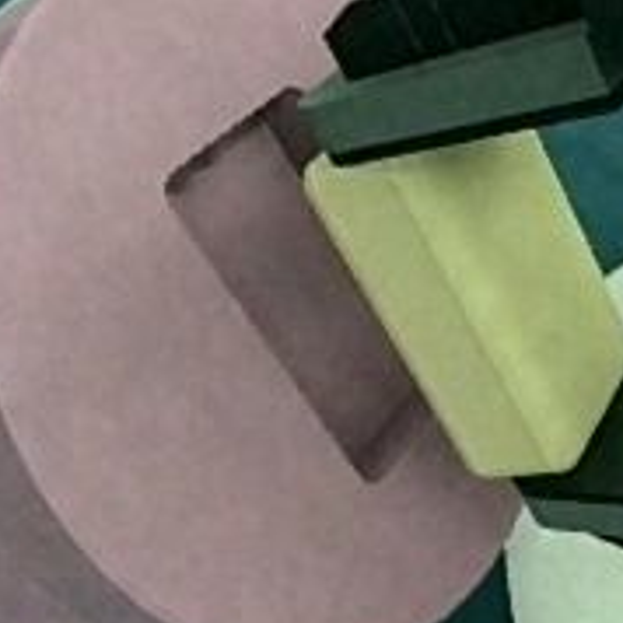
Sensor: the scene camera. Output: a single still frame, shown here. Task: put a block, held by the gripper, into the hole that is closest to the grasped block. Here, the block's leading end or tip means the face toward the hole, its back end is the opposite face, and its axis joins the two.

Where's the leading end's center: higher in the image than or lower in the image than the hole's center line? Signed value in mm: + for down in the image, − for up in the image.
2.3

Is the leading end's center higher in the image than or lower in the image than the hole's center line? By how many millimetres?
2.3 mm lower

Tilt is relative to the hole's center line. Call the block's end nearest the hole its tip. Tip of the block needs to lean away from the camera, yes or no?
Yes

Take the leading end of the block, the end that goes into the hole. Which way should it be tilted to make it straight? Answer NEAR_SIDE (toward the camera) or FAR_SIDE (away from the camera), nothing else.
FAR_SIDE

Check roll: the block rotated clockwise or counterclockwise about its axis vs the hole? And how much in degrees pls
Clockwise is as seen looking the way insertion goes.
0 degrees
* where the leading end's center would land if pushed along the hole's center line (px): (345, 304)

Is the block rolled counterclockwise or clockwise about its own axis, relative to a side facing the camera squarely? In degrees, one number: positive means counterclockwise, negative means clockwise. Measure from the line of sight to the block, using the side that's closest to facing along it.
28

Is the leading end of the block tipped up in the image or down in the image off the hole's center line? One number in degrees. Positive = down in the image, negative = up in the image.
-1

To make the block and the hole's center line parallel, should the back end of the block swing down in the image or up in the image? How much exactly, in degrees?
1 degree up
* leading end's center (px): (431, 285)

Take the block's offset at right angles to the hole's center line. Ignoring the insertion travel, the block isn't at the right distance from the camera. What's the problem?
It's too far from the camera.

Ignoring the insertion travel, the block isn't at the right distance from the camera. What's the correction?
Bring it closer to the camera.
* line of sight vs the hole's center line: 45 degrees
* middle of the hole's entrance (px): (334, 287)
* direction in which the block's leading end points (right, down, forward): [-0.83, 0.11, 0.54]
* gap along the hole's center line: 14.5 mm
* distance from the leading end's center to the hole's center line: 2.6 mm
